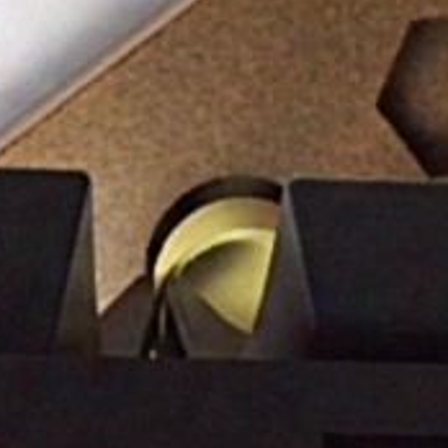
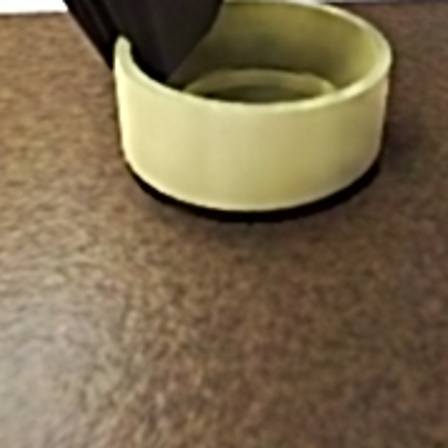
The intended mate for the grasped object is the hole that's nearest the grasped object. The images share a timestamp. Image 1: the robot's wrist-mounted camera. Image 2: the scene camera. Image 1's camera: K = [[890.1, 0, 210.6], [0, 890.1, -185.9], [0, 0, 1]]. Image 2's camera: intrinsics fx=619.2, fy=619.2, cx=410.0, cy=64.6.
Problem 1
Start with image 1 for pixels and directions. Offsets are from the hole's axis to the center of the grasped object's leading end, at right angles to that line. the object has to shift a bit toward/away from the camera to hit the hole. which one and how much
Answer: toward, 2.2 mm

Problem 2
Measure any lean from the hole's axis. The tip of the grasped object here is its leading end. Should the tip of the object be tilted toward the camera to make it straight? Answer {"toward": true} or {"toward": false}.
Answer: {"toward": true}

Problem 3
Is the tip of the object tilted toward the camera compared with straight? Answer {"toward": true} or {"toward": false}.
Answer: {"toward": false}

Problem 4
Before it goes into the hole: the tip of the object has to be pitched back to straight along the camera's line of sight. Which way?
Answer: Toward the lens
